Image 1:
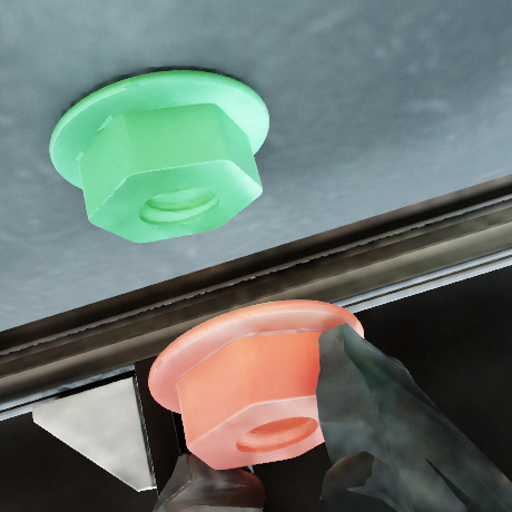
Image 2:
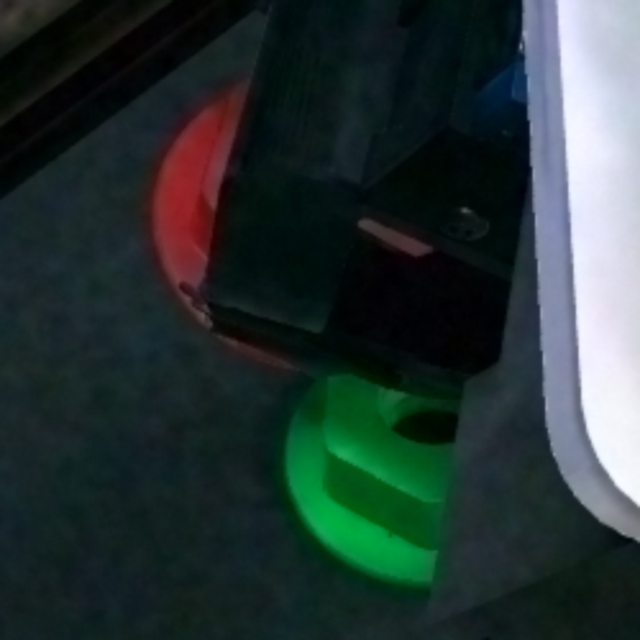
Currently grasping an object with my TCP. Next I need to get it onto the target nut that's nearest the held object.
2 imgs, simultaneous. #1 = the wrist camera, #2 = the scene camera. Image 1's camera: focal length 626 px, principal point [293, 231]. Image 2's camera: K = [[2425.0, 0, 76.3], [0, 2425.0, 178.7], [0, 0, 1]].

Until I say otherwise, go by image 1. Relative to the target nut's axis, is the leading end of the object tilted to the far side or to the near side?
Far side
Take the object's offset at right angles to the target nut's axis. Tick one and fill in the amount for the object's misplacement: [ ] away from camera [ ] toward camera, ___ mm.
Away from camera, 12 mm
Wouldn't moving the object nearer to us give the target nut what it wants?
Yes
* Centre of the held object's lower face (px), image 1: [258, 358]
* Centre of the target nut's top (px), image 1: [179, 208]
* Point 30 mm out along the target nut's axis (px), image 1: [224, 403]
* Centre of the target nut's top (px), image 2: [433, 396]
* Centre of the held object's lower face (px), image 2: [315, 224]
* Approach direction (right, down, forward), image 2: [0.12, 0.65, 0.75]
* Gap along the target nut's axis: 23 mm
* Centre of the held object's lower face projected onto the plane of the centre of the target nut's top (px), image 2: [324, 354]
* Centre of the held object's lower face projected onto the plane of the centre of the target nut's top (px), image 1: [224, 227]
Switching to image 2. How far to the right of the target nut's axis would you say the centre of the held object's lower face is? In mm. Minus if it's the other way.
-12
